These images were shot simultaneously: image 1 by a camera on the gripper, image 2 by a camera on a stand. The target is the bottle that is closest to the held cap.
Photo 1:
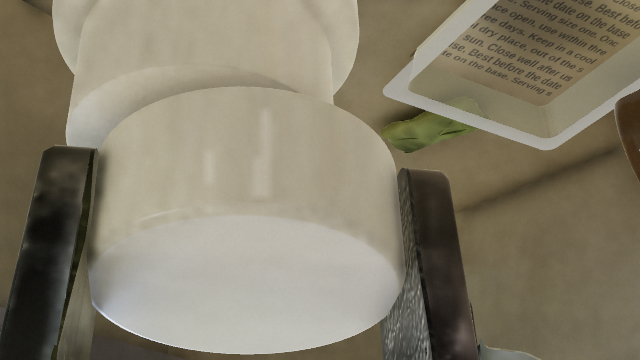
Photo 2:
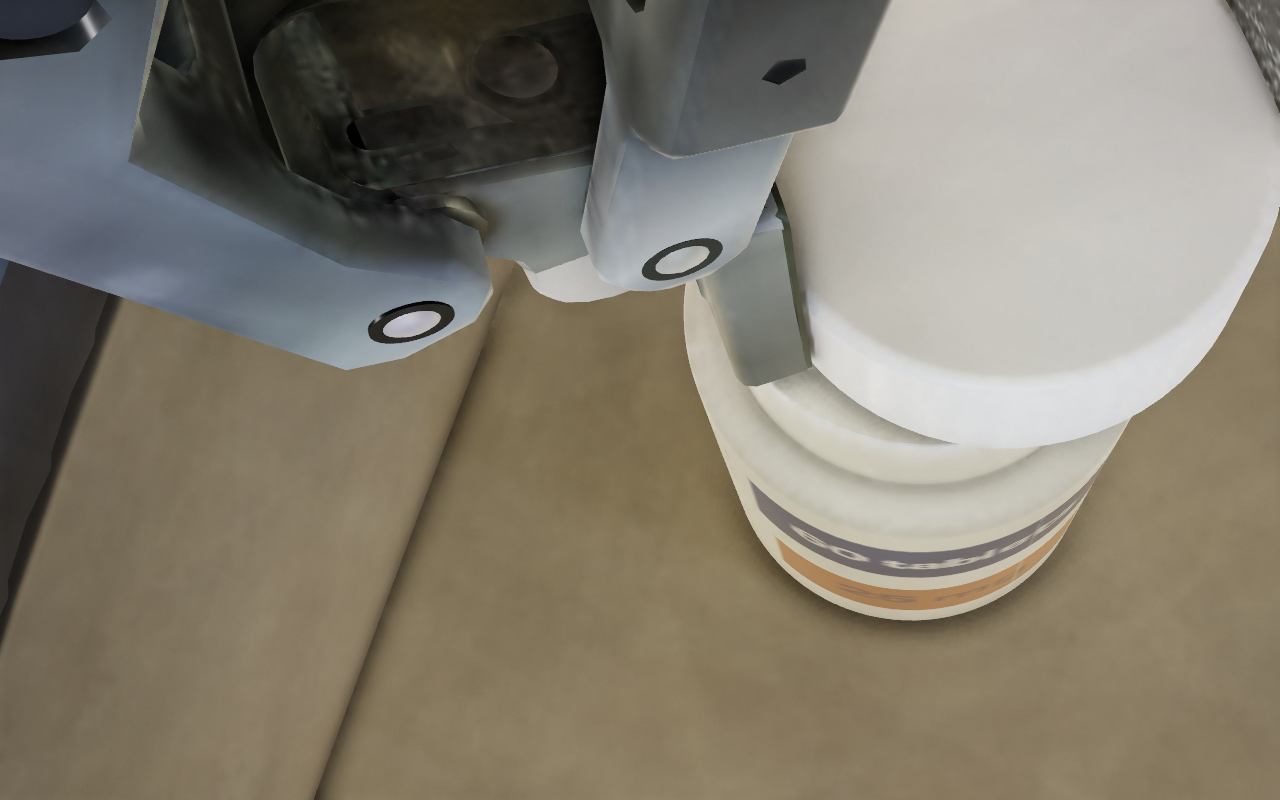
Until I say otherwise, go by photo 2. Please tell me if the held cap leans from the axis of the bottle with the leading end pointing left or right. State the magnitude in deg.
Right, 1°
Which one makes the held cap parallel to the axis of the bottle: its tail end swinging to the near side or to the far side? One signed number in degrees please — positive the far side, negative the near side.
-1
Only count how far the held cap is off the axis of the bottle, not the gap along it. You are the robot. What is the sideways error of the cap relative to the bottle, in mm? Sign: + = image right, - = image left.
+6.9 mm
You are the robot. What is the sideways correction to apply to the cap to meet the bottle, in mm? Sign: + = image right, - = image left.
-6.9 mm
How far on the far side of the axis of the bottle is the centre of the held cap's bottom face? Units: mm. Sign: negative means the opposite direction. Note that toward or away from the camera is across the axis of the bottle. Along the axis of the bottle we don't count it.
1.8
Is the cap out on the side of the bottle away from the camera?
Yes
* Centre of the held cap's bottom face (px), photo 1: [249, 184]
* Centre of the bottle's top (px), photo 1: [204, 153]
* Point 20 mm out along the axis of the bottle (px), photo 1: [198, 272]
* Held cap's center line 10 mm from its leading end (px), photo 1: [247, 241]
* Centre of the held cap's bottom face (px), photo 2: [997, 214]
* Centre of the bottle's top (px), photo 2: [921, 240]
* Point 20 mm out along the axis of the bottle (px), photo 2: [926, 162]
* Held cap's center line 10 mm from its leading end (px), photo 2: [1002, 172]
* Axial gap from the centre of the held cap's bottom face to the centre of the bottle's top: 4.3 mm
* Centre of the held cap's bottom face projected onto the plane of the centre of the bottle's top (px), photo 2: [994, 230]
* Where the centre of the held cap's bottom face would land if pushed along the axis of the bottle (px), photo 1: [249, 161]
